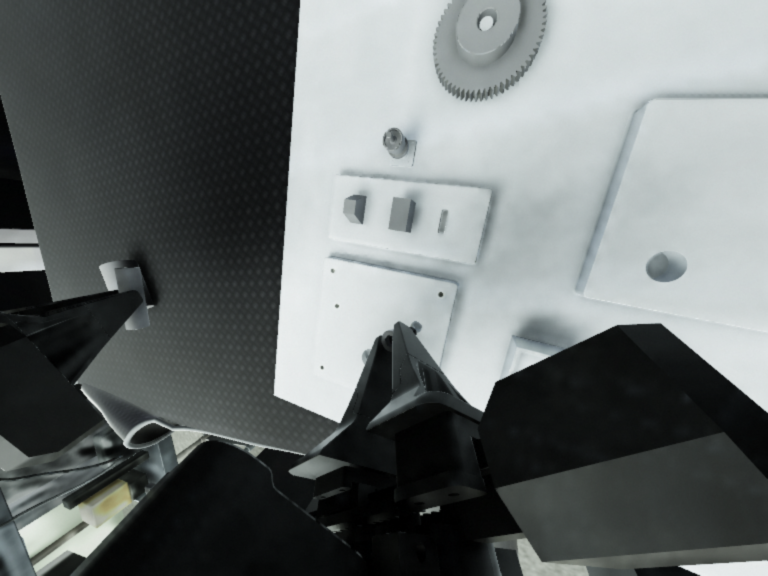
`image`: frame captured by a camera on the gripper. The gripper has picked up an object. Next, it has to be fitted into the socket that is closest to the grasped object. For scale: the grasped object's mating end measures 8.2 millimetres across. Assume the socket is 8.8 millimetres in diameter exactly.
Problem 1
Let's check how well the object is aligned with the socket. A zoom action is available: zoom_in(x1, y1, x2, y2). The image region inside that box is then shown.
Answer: zoom_in(350, 280, 450, 380)
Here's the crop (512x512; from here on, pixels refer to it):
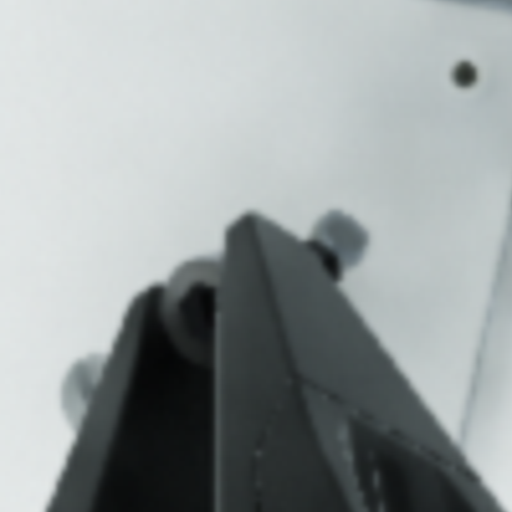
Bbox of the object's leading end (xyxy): [287, 239, 342, 300]
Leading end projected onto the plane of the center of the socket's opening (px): (345, 225)
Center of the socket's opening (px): (338, 241)
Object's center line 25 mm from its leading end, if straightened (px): (266, 339)
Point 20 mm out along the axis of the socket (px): (308, 285)
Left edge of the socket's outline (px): (309, 237)
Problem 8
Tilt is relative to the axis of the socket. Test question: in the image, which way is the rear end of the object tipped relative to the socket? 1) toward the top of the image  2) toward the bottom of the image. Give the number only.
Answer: 1
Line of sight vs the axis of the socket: 21°
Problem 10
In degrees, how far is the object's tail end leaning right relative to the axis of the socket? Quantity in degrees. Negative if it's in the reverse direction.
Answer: -14
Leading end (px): (314, 269)
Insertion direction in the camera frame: [0.33, -0.16, 0.93]
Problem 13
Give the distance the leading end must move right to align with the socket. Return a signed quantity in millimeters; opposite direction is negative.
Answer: -0.9
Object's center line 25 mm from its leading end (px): (218, 308)
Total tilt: 15°
